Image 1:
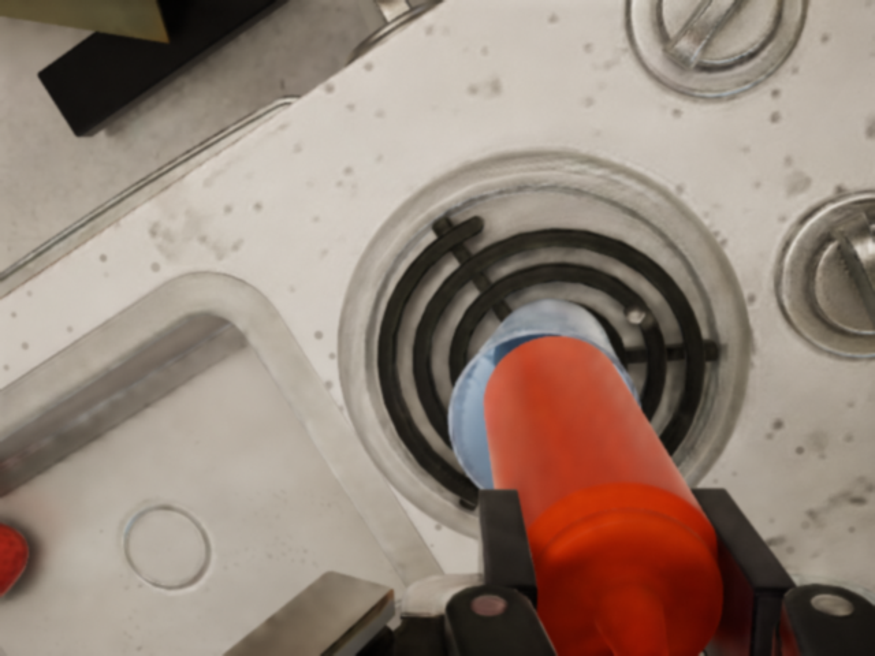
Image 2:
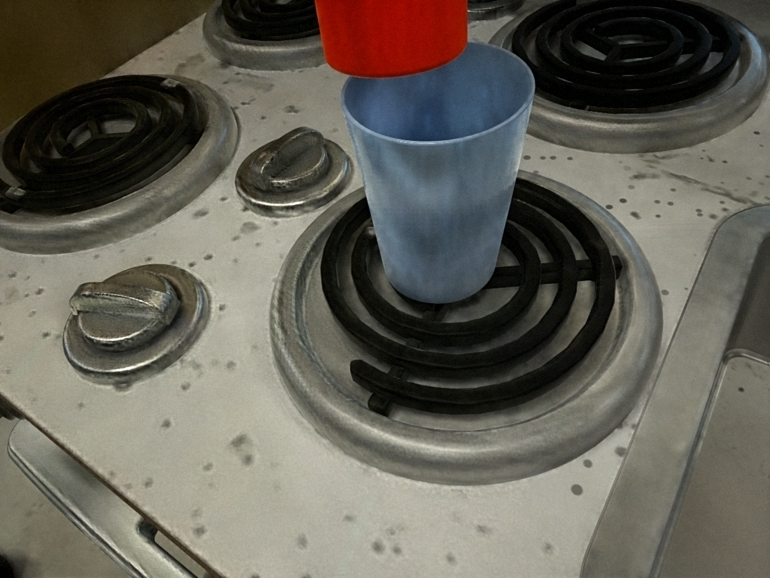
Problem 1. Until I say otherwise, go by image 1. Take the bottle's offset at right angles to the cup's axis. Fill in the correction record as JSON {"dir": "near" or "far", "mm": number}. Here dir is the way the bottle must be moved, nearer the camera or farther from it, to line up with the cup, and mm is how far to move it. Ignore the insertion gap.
{"dir": "far", "mm": 9}

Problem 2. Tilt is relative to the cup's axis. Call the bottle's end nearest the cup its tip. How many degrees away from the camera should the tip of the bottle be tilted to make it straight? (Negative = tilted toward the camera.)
4°

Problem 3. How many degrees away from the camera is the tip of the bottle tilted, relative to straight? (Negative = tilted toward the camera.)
-4°

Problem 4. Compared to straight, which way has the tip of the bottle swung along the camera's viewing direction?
Toward the camera

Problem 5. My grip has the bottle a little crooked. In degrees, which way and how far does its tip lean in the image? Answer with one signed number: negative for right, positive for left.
8°

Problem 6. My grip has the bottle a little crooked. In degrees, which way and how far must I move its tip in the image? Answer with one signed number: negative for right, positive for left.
-8°

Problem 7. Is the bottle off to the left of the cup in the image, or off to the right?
It's off to the right.

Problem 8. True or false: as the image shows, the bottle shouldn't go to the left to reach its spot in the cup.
False
